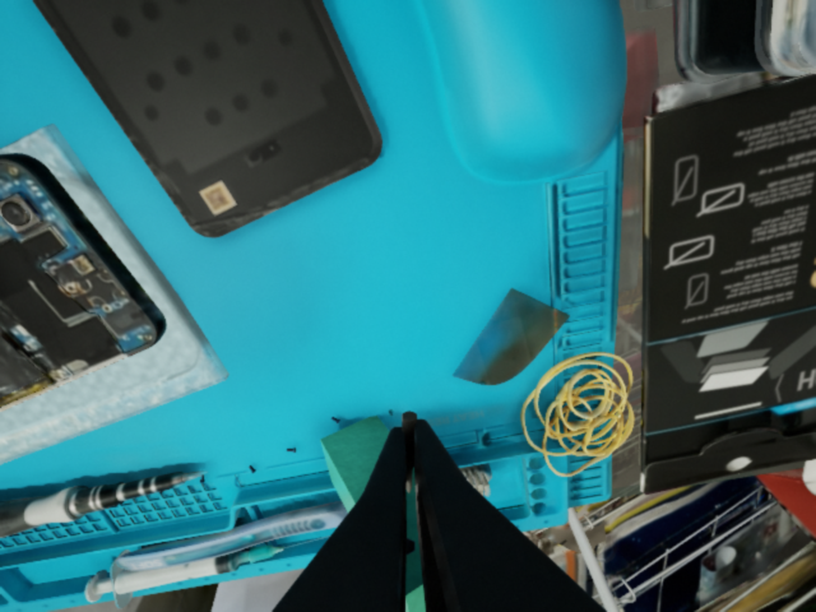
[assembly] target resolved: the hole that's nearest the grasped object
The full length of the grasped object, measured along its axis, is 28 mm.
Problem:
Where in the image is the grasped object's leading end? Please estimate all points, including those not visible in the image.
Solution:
(408, 491)
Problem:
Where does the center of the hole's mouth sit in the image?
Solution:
(407, 546)
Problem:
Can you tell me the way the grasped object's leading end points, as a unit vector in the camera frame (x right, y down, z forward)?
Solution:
[-0.01, 0.89, 0.45]
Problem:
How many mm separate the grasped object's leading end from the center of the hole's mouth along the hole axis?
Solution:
32.9 mm
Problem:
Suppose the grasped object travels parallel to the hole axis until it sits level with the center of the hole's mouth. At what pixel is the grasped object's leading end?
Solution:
(420, 564)
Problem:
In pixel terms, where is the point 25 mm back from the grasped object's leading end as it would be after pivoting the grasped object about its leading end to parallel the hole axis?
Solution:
(397, 423)
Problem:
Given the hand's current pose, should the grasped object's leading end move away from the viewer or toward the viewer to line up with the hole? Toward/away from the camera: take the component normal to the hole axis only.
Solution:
Away
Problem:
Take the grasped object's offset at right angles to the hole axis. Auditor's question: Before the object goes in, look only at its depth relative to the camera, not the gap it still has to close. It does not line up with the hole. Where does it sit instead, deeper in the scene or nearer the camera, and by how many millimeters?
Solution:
Nearer the camera, 6.8 mm
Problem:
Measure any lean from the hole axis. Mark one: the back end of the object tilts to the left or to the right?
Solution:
right
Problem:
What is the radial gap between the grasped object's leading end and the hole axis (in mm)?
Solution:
7.5 mm
